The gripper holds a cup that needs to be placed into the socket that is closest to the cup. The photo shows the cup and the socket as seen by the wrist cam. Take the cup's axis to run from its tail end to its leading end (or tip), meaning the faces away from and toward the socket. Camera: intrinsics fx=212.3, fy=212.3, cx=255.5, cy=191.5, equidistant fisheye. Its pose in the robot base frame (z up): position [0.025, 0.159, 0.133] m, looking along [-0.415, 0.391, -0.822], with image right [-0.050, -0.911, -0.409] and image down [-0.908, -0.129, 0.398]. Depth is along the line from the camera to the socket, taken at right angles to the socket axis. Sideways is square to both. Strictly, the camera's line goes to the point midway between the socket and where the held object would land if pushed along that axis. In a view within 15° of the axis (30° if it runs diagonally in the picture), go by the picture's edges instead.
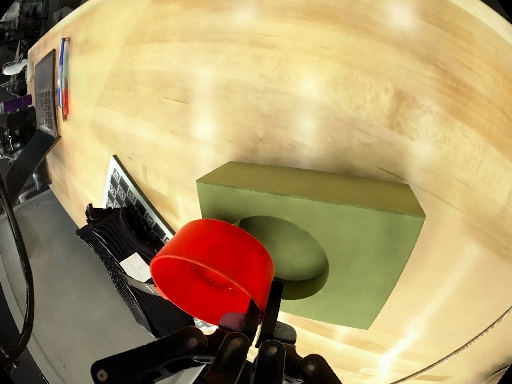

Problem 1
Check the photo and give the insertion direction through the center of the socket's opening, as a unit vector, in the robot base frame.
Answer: [0.00, 0.00, -1.00]

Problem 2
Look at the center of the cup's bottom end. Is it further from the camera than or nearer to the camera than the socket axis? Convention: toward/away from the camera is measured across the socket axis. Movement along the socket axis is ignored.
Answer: further

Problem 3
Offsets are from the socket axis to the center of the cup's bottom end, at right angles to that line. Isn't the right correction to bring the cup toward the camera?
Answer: Yes

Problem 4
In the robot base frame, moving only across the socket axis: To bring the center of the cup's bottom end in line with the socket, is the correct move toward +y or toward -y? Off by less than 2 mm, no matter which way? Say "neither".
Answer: -y

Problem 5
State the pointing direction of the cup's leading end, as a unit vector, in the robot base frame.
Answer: [0.09, 0.14, -0.99]

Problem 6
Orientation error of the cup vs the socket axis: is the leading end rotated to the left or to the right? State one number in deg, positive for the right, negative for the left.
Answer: -9.3

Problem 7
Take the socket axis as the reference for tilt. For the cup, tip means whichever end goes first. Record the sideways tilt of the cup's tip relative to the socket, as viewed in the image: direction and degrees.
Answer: Left, 9.3°

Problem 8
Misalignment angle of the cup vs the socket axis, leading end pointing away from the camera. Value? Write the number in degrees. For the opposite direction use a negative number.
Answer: -0.7

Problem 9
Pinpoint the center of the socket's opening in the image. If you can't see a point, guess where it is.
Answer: (273, 264)

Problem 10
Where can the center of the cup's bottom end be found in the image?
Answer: (224, 258)

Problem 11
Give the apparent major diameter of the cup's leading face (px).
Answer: 102 px

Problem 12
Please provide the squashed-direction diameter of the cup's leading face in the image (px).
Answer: 61 px

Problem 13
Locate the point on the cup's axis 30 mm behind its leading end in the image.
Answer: (205, 293)

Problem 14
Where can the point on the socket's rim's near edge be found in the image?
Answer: (302, 228)

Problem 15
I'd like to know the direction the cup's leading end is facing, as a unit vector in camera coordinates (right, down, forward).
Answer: [0.27, -0.49, 0.83]

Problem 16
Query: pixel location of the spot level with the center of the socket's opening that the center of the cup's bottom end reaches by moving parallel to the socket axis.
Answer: (230, 251)

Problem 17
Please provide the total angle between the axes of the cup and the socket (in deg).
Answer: 9.3°
